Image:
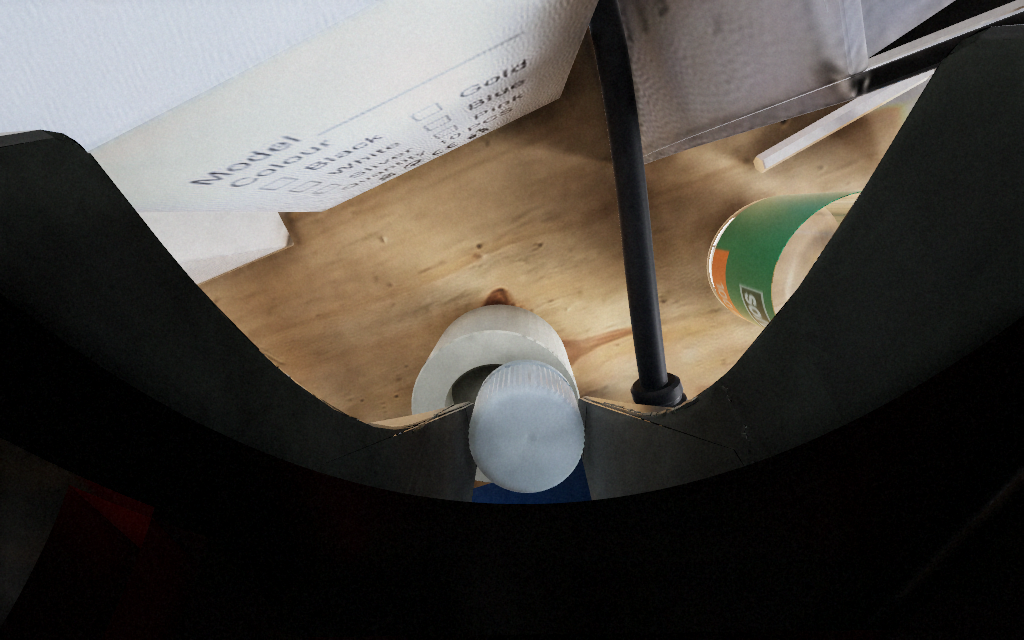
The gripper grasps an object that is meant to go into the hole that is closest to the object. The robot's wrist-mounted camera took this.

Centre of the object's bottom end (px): (525, 407)
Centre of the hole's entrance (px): (495, 411)
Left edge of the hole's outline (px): (444, 409)
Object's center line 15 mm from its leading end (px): (526, 428)
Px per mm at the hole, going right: 3.0
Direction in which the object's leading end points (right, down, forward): [0.03, -0.18, 0.98]
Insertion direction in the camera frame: [0.02, -0.27, 0.96]
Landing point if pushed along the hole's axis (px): (525, 403)
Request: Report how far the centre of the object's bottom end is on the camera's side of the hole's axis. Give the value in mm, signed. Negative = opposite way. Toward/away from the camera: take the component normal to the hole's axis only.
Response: 3.5
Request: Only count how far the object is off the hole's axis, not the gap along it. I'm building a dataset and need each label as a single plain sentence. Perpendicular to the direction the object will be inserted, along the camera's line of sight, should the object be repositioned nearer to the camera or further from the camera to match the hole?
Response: It should be repositioned further from the camera.
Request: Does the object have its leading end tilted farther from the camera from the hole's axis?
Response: Yes
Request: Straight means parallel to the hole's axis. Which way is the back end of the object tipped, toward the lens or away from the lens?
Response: Toward the lens
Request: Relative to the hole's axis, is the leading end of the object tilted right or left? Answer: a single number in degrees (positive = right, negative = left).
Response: 1
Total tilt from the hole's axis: 5°
